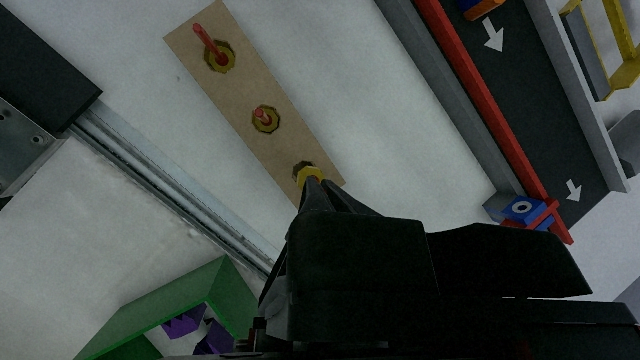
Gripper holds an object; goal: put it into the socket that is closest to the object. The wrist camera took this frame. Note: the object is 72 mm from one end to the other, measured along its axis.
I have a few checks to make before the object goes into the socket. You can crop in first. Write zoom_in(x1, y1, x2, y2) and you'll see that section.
zoom_in(250, 120, 350, 220)
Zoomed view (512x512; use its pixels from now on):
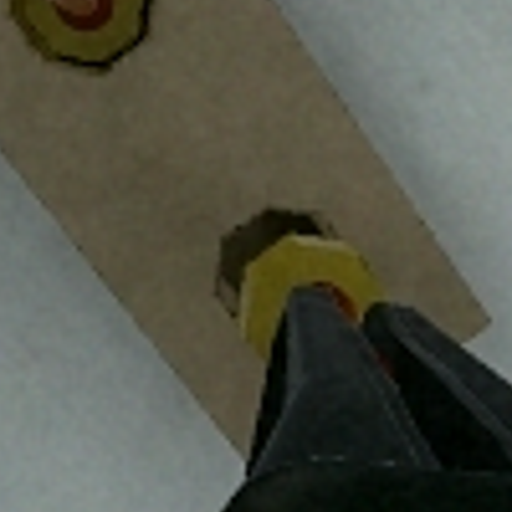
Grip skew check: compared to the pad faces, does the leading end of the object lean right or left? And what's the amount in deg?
Hard to tell from this view: somewhere between 29.0 degrees left and 41.0 degrees right. A closer look or another angle would help.
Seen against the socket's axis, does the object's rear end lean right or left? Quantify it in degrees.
Unclear from this view: probably between 39.0 degrees left and 30.0 degrees right. A closer look or another angle would help.
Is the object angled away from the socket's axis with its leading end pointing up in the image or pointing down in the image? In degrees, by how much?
Hard to tell from this view: somewhere between 45.0 degrees up and 24.0 degrees down. I'd look again from closer, or from another side.
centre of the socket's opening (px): x=284, y=275
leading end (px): x=290, y=282
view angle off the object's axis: 12.9 degrees
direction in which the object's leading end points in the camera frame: [-0.20, -0.20, 0.96]
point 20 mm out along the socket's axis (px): x=297, y=295
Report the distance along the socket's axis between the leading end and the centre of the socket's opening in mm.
Hard to tell from nearly end-on: about 14 to 37 mm. A side view would help.
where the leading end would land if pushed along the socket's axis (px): x=280, y=266
